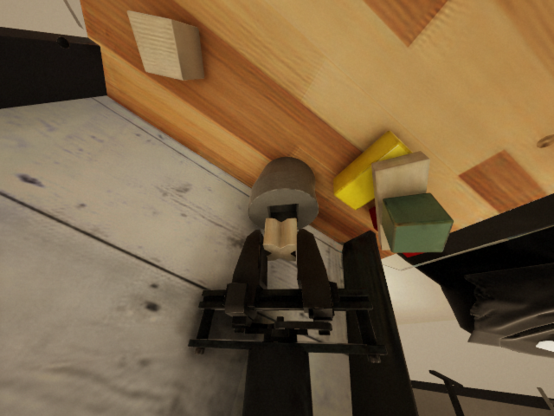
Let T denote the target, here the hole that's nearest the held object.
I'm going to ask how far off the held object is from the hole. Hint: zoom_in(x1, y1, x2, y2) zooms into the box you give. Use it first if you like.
zoom_in(250, 170, 360, 280)
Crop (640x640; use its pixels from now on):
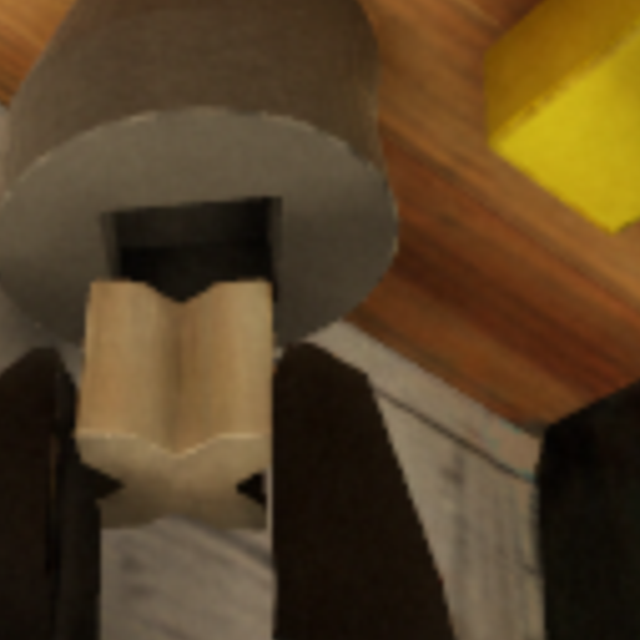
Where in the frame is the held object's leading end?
(180, 334)
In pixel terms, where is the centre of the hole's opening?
(194, 259)
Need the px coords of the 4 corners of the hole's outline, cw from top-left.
(96, 210), (282, 195), (279, 303), (118, 315)
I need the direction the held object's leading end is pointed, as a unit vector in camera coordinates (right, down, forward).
[0.04, -0.71, 0.70]
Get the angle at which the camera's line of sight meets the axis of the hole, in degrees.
53 deg
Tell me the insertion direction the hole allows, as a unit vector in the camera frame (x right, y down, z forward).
[-0.03, -0.77, 0.64]
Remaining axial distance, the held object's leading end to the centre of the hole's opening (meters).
0.0182 m
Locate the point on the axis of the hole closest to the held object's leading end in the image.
(200, 355)
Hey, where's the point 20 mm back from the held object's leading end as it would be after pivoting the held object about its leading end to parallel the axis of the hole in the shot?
(187, 461)
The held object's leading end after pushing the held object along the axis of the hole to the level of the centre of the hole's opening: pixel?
(174, 237)
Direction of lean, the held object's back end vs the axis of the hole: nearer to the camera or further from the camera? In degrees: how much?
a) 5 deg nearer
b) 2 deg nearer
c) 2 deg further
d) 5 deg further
a
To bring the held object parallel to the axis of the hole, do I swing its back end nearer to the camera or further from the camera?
Further
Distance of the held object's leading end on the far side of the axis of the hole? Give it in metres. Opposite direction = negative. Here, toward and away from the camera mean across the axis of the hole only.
-0.0062
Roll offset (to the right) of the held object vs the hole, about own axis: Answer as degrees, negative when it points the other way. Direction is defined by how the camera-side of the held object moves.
3
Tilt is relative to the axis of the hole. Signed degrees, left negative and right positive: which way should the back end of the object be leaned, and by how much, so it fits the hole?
+4°
